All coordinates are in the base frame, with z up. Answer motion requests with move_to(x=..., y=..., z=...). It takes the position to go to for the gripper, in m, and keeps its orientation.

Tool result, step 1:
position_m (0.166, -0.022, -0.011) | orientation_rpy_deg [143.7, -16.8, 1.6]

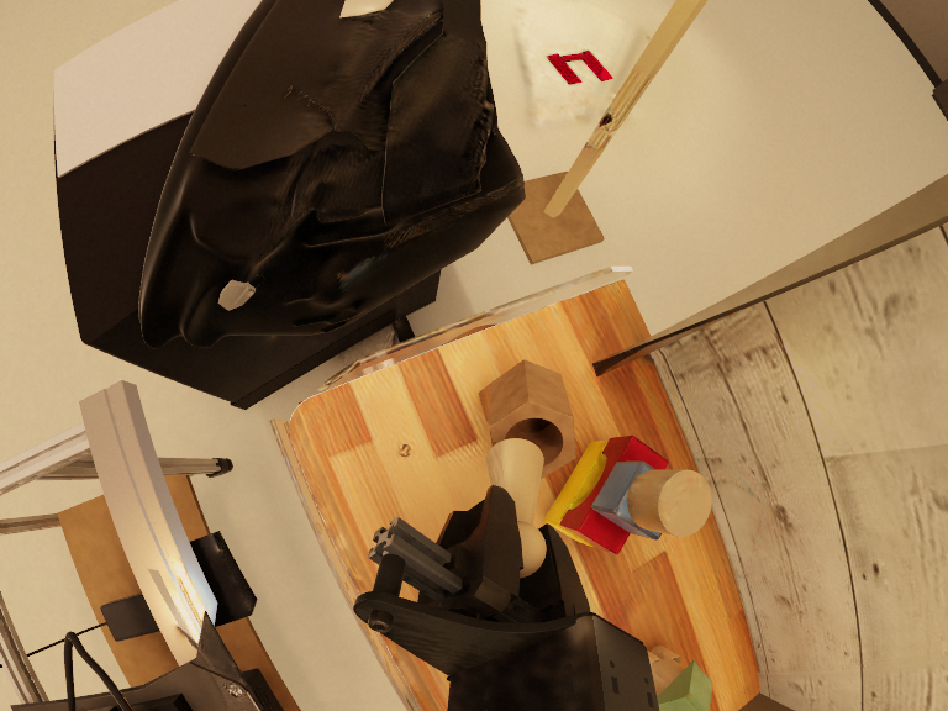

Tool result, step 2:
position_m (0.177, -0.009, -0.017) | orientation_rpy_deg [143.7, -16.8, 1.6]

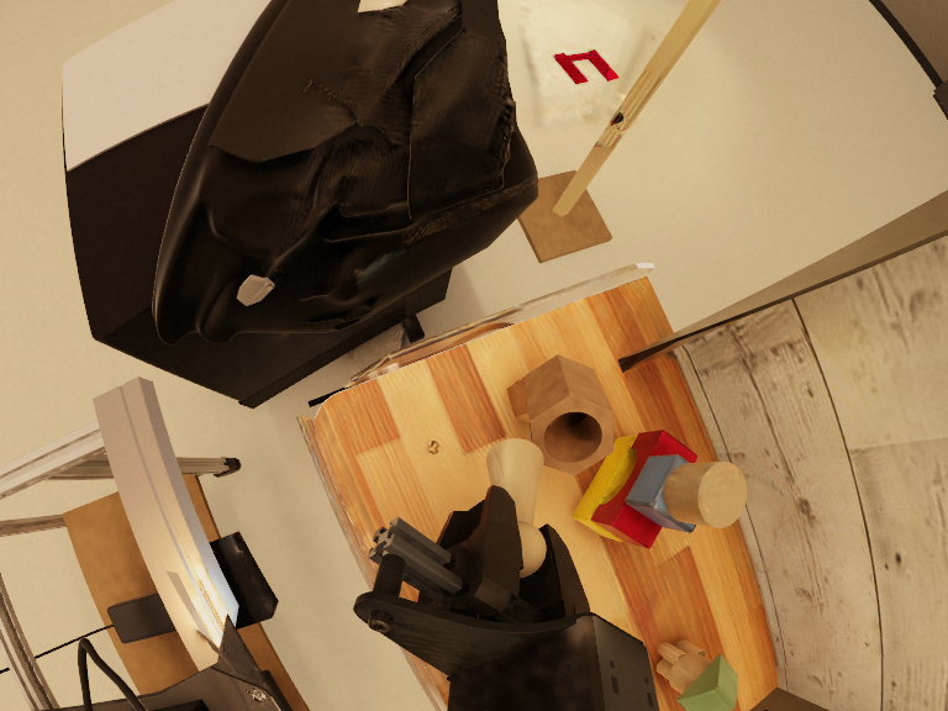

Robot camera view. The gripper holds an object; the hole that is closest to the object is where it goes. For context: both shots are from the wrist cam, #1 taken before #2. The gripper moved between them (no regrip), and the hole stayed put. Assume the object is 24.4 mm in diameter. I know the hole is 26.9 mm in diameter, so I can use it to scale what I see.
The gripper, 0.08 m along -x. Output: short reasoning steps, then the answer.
Now at (0.177, -0.009, -0.017)
Move by (-0.080, 0.000, 0.000)
x: 0.177 - 0.080 = 0.097
y: -0.009 + 0.000 = -0.009
z: -0.017 + 0.000 = -0.017
Final answer: move_to(x=0.097, y=-0.009, z=-0.017)

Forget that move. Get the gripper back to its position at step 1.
move_to(x=0.166, y=-0.022, z=-0.011)

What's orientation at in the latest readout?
[143.7, -16.8, 1.6]
